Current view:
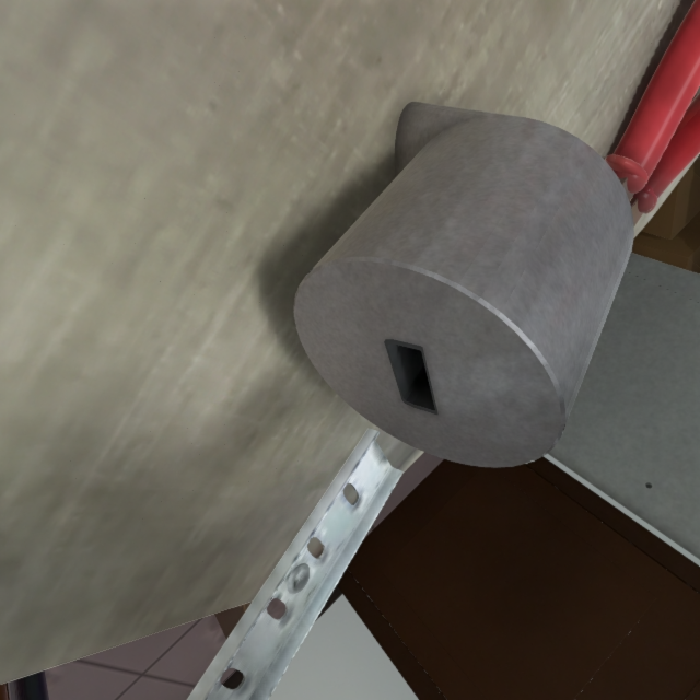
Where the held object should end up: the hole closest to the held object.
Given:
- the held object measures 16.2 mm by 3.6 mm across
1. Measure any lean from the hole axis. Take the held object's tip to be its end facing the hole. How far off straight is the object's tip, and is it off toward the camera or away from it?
2°, toward the camera

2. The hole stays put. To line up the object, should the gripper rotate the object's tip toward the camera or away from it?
Rotate the tip 2° away from the camera.

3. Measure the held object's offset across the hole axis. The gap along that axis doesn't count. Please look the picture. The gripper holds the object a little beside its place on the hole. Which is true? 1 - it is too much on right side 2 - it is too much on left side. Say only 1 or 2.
1

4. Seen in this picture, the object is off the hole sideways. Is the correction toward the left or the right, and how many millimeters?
Toward the left, 3.5 mm

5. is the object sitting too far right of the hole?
yes

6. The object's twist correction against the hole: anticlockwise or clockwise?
The twist correction is clockwise.

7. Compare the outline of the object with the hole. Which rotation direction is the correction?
Clockwise

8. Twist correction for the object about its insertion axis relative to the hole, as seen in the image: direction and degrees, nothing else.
clockwise 8°

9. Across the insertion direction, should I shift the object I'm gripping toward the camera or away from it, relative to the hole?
I should shift it toward the camera.

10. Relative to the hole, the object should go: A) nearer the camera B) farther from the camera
A
